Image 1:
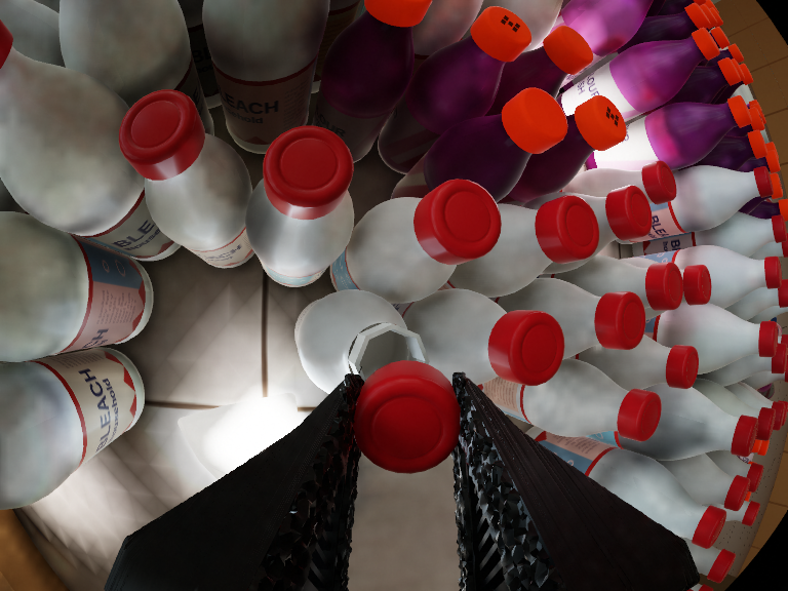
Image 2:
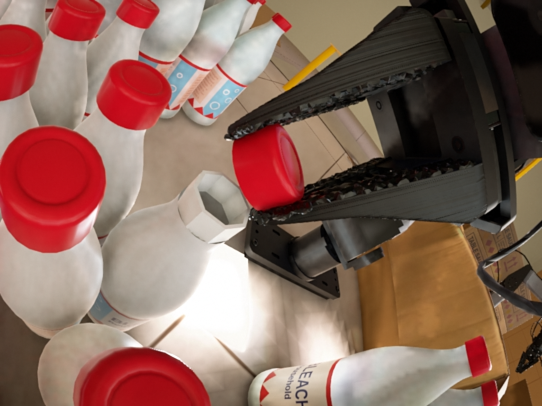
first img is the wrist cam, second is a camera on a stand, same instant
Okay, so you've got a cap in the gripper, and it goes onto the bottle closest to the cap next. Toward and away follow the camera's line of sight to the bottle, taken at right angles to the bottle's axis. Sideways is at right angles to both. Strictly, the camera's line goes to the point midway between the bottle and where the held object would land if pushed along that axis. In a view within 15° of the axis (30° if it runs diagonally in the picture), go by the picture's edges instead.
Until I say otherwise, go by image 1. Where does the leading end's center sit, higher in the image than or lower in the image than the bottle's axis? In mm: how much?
Lower, 12.4 mm

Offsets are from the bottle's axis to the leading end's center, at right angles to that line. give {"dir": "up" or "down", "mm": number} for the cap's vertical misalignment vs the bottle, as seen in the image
{"dir": "down", "mm": 12.4}

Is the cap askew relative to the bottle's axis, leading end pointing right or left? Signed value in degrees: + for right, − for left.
20

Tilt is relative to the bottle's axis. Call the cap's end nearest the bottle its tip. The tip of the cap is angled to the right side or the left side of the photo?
It is angled to the right side.

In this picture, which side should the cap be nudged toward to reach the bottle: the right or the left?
It should be nudged toward the left.

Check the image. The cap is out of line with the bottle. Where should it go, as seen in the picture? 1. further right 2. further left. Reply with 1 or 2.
2

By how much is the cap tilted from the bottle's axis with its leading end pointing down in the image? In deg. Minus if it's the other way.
-7

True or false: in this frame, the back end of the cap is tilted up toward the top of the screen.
False
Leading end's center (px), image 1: (407, 408)
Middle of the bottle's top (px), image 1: (393, 363)
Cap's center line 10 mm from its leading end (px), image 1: (407, 422)
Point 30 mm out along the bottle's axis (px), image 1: (433, 381)
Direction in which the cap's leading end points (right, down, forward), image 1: [0.04, -0.06, 1.00]
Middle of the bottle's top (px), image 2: (223, 198)
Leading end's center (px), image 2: (254, 172)
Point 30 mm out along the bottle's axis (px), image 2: (289, 143)
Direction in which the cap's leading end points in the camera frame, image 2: [-0.90, 0.24, 0.36]
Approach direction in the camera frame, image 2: [-0.70, 0.50, 0.51]
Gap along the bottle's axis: 8.5 mm
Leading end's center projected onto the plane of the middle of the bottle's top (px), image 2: (239, 184)
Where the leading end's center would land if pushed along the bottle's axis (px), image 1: (398, 401)
